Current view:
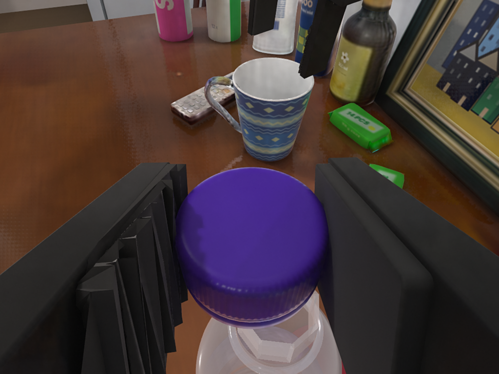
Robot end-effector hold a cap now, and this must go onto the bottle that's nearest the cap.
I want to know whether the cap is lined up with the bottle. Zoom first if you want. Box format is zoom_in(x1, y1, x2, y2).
zoom_in(100, 144, 330, 374)
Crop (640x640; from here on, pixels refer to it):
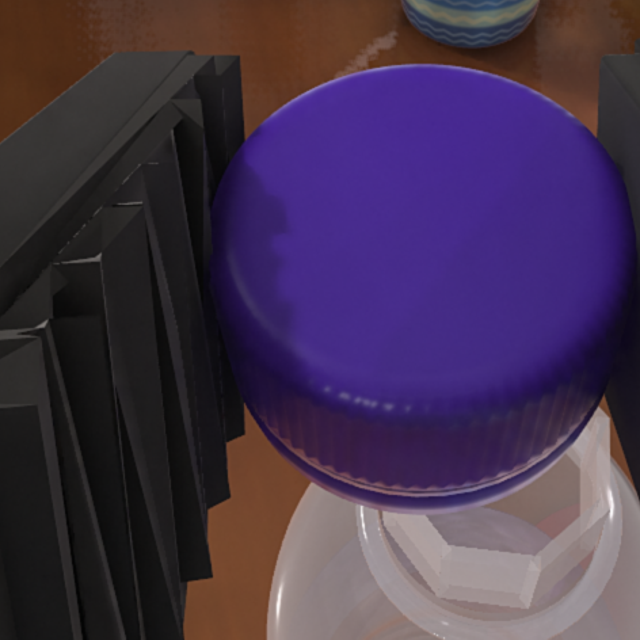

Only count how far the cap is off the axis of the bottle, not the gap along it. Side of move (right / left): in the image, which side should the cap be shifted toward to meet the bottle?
Right

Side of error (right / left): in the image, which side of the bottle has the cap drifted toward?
Left

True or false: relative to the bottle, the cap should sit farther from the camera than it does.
True

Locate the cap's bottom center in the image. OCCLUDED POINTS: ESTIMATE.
[421, 329]

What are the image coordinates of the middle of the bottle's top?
[498, 448]

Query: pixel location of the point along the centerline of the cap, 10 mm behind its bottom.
[421, 260]

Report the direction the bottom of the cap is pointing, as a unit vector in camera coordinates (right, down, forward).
[0.00, 0.67, 0.75]

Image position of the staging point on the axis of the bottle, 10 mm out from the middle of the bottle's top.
[506, 404]

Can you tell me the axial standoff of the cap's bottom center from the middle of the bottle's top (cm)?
2.81

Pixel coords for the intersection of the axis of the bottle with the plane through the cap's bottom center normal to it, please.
[525, 306]

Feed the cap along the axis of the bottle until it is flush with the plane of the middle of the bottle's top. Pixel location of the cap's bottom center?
[416, 468]

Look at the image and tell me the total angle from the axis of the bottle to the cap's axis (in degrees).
1
